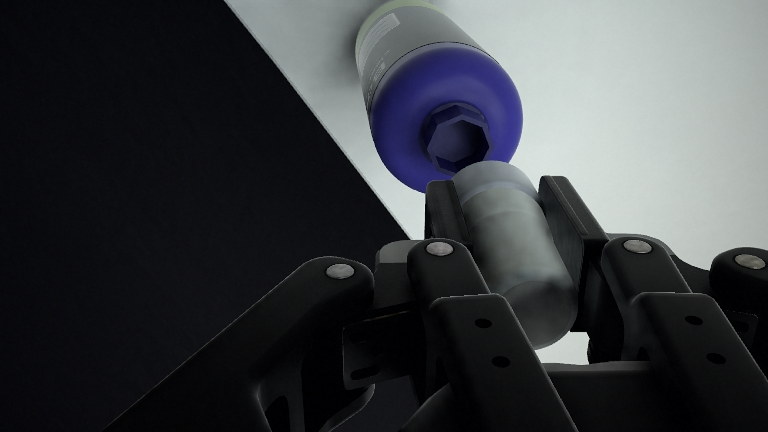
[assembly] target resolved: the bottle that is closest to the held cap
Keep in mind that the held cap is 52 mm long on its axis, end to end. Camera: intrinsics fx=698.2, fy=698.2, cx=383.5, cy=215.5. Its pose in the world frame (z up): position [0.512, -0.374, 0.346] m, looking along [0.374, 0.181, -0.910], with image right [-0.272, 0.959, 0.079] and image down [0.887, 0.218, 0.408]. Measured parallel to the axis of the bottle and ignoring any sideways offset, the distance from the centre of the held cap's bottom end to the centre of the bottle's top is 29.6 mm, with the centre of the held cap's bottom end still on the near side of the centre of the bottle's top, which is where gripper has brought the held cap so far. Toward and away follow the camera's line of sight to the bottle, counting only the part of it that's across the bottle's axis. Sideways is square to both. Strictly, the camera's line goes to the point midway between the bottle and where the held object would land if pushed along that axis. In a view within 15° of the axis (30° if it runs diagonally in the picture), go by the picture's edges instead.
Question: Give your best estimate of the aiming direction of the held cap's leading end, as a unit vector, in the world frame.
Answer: [-0.03, 0.04, -1.00]

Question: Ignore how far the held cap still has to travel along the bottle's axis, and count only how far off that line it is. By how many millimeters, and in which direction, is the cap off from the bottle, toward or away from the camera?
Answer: 6.0 mm away from the camera

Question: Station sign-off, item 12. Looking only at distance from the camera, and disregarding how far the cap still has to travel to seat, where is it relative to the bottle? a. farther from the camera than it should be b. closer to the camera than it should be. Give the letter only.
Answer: a

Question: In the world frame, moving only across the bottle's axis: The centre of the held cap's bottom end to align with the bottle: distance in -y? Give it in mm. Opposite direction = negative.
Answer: 3.4

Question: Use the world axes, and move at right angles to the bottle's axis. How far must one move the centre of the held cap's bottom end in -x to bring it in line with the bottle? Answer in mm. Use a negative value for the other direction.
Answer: 5.2

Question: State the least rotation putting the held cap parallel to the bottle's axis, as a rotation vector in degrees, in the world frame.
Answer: [-2, -2, 0]

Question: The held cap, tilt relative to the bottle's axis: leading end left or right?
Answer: Right
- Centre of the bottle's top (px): [460, 147]
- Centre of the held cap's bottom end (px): [487, 205]
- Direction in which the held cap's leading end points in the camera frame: [-0.03, -0.42, 0.91]
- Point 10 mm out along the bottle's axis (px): [467, 158]
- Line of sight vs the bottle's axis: 21.4°
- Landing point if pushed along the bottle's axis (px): [466, 165]
